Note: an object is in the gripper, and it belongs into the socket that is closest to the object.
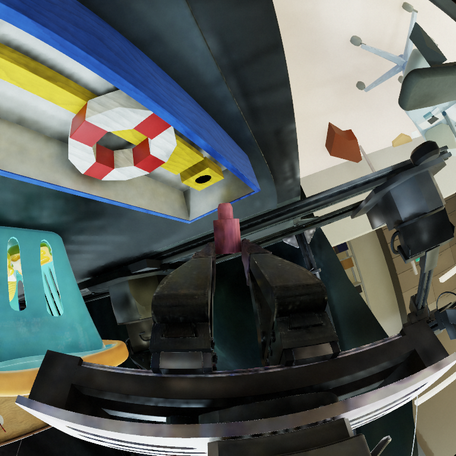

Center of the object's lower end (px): [224, 203]
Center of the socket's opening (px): [203, 180]
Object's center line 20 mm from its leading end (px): [226, 233]
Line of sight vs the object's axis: 81.3 degrees
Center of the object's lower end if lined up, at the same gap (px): [210, 205]
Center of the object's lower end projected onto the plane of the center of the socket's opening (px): [217, 179]

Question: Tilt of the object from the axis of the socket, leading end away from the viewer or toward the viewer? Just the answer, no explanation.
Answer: Toward

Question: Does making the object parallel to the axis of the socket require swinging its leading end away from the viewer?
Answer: Yes

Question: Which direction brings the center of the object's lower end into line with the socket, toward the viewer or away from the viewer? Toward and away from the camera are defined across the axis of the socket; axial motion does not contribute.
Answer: Toward

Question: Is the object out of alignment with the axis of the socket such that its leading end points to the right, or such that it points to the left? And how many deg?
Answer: 11.9 degrees right
